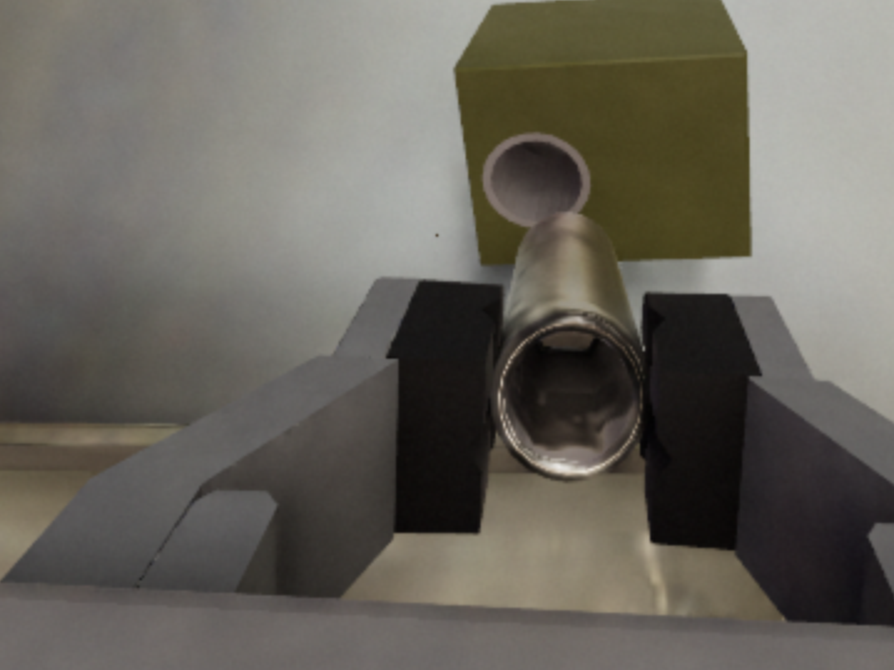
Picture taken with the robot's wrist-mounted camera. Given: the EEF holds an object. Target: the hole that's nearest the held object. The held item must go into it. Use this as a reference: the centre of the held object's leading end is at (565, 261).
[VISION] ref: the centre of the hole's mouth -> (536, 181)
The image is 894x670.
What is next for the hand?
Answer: Tilt the object's tail end 22° away from the viewer, pivoting on its leading end. Move the object 8.1 mm to the left and 1.4 mm away from the viewer. Then guide it straight in.
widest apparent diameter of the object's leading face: 101 px
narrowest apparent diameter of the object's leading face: 98 px
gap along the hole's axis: 25.7 mm
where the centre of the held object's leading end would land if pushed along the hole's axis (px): (575, 182)
